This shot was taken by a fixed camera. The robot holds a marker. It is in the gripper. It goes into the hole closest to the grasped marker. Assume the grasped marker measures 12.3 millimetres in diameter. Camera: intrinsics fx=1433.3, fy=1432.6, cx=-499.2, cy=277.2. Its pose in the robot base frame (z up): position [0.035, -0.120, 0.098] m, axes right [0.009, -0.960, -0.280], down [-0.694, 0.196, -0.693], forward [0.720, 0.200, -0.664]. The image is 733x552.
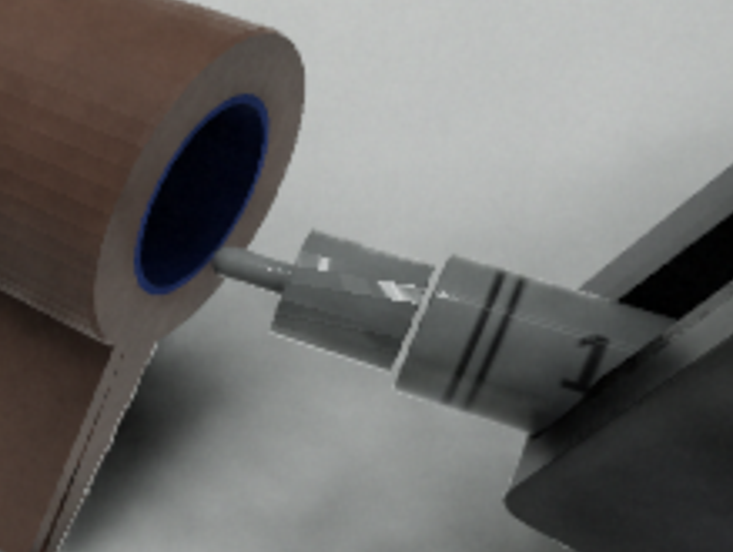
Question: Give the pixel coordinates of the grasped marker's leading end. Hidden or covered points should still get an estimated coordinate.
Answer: [212, 256]
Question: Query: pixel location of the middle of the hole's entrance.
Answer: [203, 197]
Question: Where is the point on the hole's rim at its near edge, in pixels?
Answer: [164, 179]
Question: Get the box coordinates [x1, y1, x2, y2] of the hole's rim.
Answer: [141, 103, 263, 286]
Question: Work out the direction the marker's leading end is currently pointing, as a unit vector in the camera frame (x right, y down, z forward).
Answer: [-0.79, -0.34, 0.52]
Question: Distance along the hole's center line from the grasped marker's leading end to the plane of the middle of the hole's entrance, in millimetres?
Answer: 4 mm
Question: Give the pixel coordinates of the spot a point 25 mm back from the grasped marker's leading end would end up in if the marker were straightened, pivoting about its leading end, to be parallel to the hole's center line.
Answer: [513, 390]
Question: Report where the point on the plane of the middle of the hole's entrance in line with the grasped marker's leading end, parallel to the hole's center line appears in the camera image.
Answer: [172, 238]
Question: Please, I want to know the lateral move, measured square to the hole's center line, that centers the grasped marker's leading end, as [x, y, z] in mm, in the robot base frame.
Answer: [2.7, -3.5, 1.7]
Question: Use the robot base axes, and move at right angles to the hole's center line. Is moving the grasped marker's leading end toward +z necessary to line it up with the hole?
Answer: Yes
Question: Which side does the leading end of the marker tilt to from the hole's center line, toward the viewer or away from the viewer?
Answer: Toward
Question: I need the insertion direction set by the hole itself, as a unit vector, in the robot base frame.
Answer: [0.78, 0.62, 0.00]
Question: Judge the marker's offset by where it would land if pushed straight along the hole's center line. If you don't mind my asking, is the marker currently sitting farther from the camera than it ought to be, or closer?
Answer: closer
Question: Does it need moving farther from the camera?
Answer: Yes.
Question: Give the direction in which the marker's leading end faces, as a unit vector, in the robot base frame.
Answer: [0.60, 0.79, 0.11]
